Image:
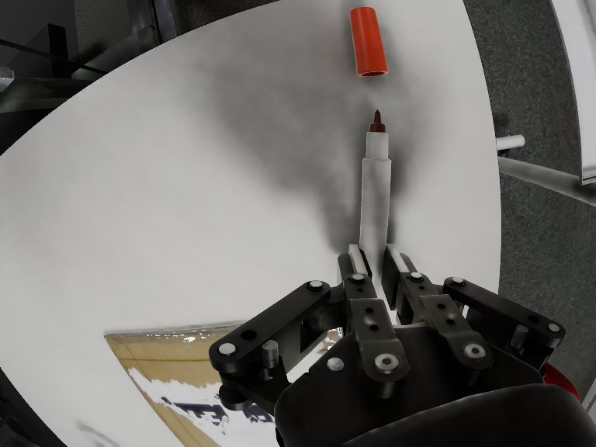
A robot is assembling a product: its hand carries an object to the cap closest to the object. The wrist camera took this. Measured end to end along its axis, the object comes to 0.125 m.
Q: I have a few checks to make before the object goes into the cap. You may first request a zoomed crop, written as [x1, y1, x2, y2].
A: [310, 40, 440, 170]
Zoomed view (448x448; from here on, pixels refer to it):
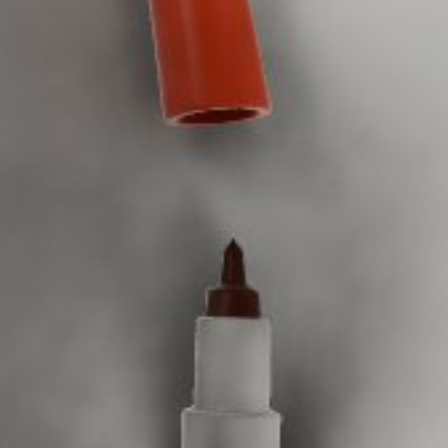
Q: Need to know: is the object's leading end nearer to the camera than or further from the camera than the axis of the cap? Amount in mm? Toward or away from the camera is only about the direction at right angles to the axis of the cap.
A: Can't tell exactly from this view: probably between 3 mm nearer and 8 mm further. A closer look or another angle would help.
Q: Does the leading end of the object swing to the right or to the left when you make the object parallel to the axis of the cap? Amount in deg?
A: 6.8° left
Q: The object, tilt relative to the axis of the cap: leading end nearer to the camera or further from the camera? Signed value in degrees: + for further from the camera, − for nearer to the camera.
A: 2.0
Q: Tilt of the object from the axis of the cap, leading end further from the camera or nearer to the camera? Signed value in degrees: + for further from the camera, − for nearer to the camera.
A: 2.0
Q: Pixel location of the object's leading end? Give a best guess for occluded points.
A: [233, 238]
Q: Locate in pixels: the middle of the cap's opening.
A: [218, 116]
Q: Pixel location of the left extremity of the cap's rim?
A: [178, 121]
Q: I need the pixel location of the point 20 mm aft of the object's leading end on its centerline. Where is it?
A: [232, 370]
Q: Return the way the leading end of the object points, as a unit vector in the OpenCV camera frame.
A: [-0.02, -0.95, -0.30]
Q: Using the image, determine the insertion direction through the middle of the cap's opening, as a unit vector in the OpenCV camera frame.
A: [-0.14, -0.94, -0.30]
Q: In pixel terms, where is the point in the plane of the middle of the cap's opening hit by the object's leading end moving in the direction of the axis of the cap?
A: [216, 115]
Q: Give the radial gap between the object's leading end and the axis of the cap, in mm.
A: 2
